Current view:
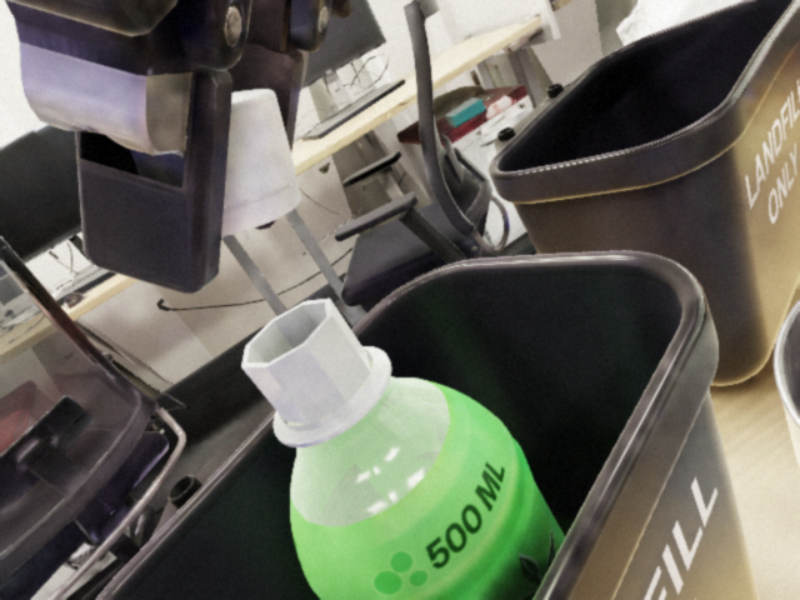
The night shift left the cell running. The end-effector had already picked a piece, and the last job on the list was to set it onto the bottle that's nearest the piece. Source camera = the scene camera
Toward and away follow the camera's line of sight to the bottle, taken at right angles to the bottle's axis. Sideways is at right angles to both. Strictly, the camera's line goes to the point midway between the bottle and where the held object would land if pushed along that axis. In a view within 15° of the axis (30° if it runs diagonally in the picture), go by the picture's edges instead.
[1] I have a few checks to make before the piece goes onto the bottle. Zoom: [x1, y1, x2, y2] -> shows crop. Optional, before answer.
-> [40, 130, 440, 530]
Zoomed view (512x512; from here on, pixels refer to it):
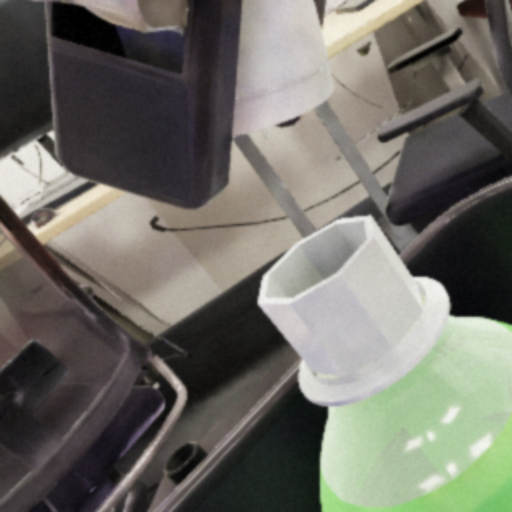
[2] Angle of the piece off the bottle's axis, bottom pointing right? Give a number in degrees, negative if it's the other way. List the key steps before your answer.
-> Bottom at (240, 107)
10 mm back along its center line: (220, 43)
If it were straight, that would be at (200, 50)
The difference has a component of 20.6 px right
At about 6.84 px/mm, that's 20.6 / 6.84 = 3.0 mm
Its back end leans asin(3.0 / 10) = 17° that way, so its bottom points left
=> -17
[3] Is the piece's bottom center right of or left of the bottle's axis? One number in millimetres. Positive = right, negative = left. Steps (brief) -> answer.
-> Bottom at (240, 107), bottle at (315, 258)
Gap along the axis ≈ 28.5 mm
Pushed straight on, it lands at (339, 247)
Its miss has a component of 25.5 px right
Scale that way ≈ 5.88 px/mm
Offset = 25.5 / 5.88 = 4.3 mm
=> 4.3
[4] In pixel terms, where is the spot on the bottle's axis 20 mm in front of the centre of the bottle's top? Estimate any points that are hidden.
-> (247, 164)
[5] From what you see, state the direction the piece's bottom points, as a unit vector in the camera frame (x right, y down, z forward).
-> [0.15, 0.88, 0.46]
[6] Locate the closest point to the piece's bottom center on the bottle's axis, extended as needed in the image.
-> (215, 120)
